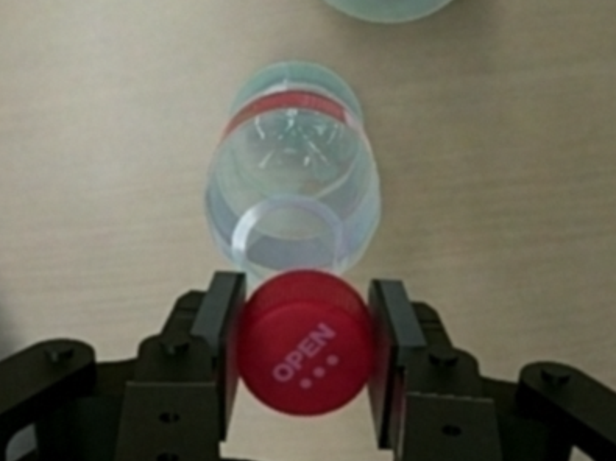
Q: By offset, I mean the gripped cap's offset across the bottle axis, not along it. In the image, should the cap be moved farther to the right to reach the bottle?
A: No
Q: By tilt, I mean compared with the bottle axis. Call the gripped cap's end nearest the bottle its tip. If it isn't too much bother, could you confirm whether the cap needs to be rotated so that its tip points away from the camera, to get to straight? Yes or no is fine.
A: No
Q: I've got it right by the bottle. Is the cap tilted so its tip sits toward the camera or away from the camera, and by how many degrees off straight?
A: Tip away from the camera, 3.2°
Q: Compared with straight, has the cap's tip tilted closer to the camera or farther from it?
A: Farther from the camera.
